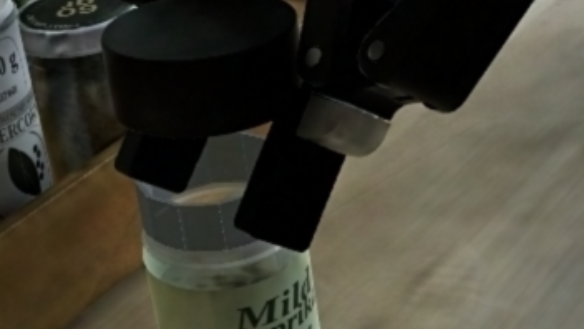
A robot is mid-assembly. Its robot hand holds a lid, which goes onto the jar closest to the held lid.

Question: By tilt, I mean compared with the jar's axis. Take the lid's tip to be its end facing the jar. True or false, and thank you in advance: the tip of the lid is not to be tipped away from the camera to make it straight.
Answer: False

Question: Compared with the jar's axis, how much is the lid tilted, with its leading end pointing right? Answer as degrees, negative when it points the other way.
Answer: -1

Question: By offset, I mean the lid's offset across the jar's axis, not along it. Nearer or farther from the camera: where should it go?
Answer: farther

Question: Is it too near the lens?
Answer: Yes

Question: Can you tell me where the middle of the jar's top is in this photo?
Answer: [211, 166]

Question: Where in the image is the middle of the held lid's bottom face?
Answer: [209, 97]

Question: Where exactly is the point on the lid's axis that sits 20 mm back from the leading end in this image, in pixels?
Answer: [198, 23]

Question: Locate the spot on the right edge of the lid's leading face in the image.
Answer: [305, 83]

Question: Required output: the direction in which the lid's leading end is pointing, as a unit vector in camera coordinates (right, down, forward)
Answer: [0.13, 0.90, 0.43]

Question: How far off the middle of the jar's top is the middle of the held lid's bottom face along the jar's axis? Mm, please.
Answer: 31.4 mm

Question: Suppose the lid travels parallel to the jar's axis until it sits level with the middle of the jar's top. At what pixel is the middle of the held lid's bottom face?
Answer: [227, 205]
